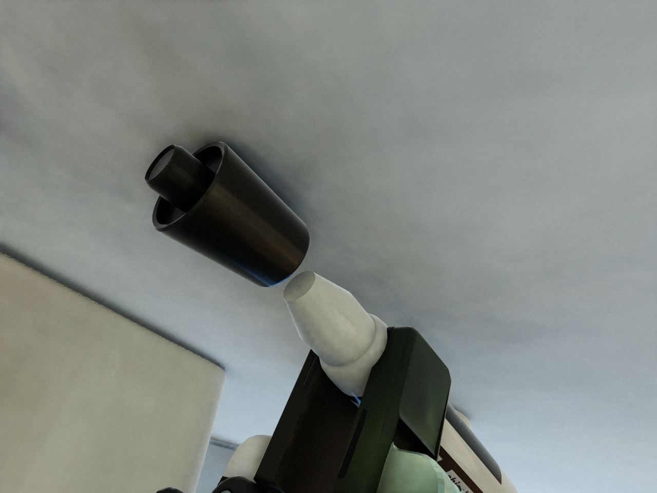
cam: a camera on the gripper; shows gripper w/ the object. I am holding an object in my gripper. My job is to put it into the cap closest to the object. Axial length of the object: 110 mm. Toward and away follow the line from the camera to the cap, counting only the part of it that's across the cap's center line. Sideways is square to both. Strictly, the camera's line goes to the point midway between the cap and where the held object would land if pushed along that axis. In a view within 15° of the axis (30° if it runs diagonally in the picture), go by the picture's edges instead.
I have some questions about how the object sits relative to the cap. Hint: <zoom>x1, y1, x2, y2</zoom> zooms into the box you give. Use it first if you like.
<zoom>160, 160, 400, 400</zoom>
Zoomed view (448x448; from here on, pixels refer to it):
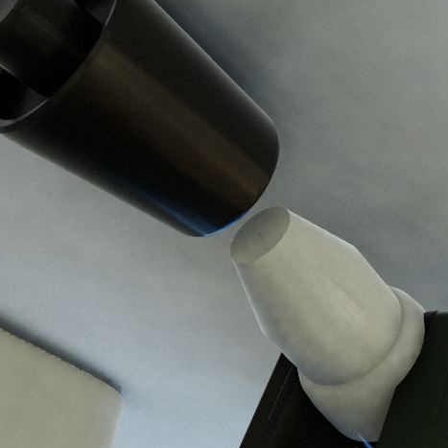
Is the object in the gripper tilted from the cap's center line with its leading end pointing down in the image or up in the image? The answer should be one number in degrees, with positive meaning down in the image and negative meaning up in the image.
-11
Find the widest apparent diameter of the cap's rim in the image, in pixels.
135
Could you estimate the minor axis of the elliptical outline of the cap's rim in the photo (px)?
74
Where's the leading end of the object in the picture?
[259, 234]
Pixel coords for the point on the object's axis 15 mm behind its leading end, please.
[332, 315]
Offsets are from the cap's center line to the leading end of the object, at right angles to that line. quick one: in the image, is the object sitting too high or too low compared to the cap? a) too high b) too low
b
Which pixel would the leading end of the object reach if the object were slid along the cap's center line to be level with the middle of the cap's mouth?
[221, 206]
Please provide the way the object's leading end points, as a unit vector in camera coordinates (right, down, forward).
[-0.54, -0.68, -0.49]
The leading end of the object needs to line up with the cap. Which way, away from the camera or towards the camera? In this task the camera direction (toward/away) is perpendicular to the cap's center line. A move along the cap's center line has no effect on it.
away
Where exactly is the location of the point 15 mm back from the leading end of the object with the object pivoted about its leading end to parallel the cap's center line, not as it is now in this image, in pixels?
[340, 292]
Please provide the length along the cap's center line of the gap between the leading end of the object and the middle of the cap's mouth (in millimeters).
6
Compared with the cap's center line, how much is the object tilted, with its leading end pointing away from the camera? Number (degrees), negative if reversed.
6
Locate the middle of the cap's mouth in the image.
[225, 175]
